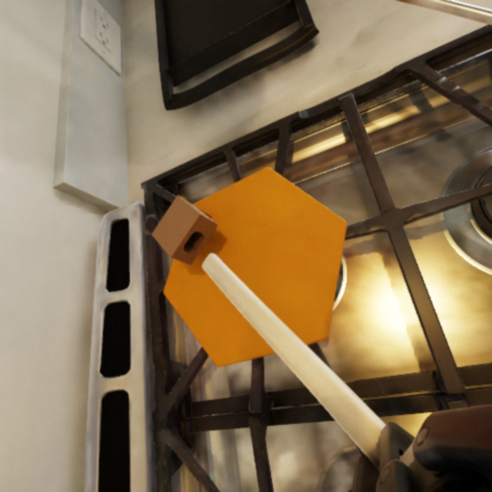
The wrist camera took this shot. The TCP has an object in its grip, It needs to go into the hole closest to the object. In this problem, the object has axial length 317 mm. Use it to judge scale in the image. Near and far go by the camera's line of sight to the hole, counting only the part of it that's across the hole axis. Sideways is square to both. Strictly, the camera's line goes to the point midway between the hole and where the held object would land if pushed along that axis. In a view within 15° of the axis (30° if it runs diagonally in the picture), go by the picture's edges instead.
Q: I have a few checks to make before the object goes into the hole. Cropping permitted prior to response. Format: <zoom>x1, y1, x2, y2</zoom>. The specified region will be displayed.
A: <zoom>150, 190, 260, 300</zoom>
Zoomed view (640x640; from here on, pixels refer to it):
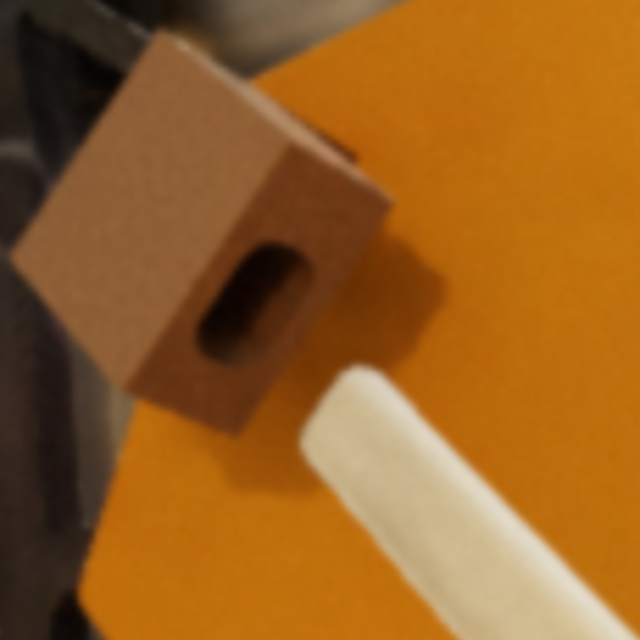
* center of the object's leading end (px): (334, 405)
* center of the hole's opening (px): (255, 306)
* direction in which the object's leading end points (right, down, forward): [-0.55, -0.46, 0.69]
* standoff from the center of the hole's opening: 19.9 mm
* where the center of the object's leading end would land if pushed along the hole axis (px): (268, 338)
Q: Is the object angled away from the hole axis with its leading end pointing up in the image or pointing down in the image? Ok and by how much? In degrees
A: 1° up
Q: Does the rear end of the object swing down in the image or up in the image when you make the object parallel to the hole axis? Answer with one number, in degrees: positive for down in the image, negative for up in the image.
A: -1
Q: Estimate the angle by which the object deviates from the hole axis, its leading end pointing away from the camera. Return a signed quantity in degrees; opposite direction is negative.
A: 1
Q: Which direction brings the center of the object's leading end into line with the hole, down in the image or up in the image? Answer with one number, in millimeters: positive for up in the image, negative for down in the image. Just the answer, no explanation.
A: 2.0
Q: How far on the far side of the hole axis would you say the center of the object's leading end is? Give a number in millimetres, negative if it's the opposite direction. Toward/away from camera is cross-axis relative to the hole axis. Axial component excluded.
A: 6.0
